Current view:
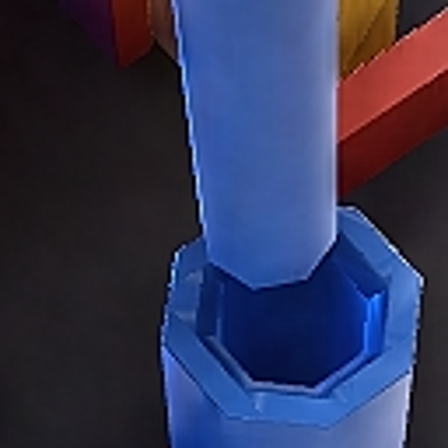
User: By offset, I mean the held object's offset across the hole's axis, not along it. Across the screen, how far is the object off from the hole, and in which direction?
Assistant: 1.7 mm to the left
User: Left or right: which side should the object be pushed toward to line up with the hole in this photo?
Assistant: right
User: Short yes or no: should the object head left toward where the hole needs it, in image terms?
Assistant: No
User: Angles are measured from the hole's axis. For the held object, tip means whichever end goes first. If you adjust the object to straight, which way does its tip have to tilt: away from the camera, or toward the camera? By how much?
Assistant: Toward the camera, 6 degrees
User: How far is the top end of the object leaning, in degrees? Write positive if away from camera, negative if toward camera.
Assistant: -6°
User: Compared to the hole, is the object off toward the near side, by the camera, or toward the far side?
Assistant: Toward the far side, 3.5 mm.
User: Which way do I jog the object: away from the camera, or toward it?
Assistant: toward
